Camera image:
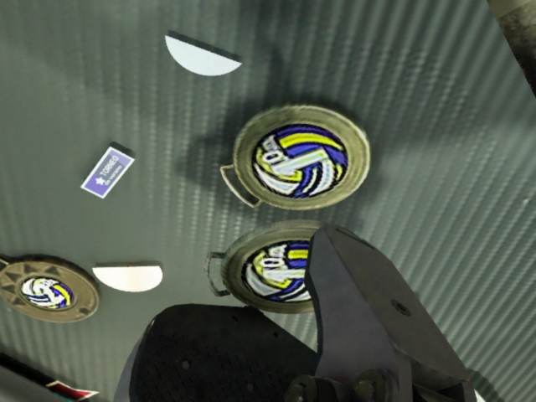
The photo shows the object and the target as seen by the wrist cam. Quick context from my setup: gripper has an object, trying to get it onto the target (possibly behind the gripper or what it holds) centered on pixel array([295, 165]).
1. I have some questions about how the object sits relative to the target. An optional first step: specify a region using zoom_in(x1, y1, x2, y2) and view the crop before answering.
zoom_in(140, 40, 470, 370)
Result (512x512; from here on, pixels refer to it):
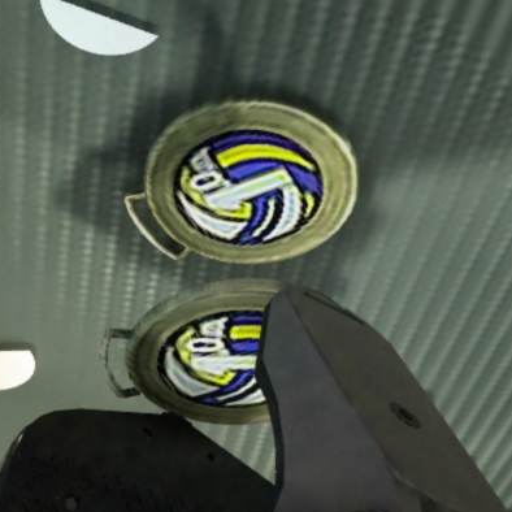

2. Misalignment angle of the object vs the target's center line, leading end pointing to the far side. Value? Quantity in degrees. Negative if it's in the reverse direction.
-3

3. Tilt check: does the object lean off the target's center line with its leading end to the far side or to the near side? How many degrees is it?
3° to the near side

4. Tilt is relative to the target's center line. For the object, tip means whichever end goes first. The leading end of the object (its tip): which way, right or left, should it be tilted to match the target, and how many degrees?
Right, 3°

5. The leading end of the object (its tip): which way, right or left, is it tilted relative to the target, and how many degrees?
Left, 3°

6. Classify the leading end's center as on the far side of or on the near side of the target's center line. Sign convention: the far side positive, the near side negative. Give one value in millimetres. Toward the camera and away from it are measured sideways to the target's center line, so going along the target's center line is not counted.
10

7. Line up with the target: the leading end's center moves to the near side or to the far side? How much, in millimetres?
10 mm to the near side

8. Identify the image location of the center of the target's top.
(240, 194)

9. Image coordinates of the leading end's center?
(229, 353)

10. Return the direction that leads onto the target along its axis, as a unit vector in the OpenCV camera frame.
[0.03, -0.69, 0.72]

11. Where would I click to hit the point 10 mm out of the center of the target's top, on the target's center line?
(240, 230)

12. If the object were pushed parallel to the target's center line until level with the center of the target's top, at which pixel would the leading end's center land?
(231, 234)

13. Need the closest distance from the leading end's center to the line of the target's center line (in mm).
10
